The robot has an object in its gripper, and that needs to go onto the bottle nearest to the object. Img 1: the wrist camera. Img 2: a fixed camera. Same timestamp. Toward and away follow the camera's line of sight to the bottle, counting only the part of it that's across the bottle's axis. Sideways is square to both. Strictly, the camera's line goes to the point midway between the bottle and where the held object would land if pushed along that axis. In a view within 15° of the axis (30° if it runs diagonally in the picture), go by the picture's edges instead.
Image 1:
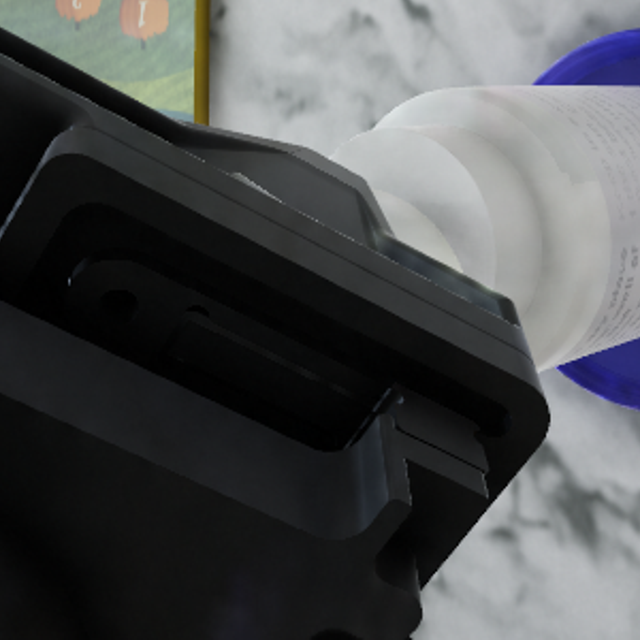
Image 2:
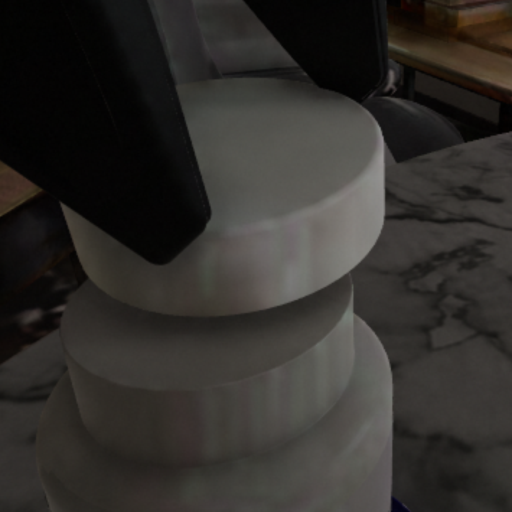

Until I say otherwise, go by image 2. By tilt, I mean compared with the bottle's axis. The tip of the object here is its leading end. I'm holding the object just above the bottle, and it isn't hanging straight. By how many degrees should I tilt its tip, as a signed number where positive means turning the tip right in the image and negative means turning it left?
-3°
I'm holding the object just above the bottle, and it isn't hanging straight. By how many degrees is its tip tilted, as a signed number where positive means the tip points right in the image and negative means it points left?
3°
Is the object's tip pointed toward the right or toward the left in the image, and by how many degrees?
Toward the right, 3°
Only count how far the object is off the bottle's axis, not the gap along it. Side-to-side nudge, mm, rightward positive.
-5 mm
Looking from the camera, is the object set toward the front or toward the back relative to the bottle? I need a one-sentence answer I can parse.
It is set toward the back.
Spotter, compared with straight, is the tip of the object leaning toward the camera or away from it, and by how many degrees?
Away from the camera, 6°
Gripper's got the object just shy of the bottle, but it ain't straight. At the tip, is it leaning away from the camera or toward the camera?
Away
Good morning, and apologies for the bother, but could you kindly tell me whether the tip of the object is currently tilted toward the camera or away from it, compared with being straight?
Away
